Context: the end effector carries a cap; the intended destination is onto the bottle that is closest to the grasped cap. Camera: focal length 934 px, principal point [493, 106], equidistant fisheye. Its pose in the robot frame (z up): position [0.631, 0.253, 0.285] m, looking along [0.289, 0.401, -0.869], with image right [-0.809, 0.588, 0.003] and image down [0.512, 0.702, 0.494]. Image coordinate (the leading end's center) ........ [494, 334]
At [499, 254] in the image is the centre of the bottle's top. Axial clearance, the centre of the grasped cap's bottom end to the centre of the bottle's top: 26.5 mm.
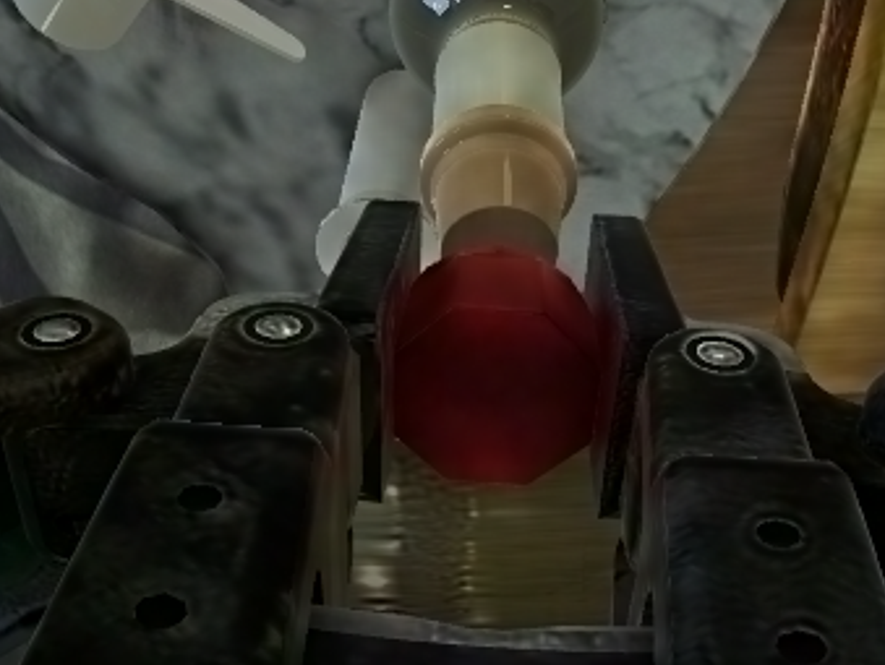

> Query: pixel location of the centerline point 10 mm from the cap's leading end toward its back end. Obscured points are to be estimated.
[492, 378]

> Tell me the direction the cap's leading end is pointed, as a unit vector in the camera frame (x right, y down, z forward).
[0.02, -0.27, 0.96]

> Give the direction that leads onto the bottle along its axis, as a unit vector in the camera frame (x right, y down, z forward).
[0.00, -0.49, 0.87]

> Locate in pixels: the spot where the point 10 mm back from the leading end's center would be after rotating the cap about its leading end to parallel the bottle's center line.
[494, 394]

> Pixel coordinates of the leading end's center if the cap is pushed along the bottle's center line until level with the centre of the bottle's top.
[493, 207]

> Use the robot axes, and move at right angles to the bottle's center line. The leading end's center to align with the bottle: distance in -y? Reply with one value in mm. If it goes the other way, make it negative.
-7.5

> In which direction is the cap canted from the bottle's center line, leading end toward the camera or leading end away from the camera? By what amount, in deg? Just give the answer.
Away, 13.8 deg

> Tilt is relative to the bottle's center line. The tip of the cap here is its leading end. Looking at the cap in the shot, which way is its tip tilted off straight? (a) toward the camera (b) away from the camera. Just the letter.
b

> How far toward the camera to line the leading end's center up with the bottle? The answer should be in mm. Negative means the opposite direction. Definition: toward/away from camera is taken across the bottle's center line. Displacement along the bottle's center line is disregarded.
-8.7

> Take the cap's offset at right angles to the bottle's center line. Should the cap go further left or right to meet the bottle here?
right

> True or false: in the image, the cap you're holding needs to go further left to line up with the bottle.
False

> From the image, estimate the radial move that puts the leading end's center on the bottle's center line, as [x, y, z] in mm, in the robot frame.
[4.4, 7.5, 0.0]

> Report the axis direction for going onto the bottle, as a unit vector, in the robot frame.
[0.00, 0.00, -1.00]

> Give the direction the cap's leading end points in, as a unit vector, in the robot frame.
[0.12, 0.21, -0.97]

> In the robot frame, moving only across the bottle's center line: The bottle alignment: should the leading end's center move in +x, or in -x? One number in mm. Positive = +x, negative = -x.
4.4
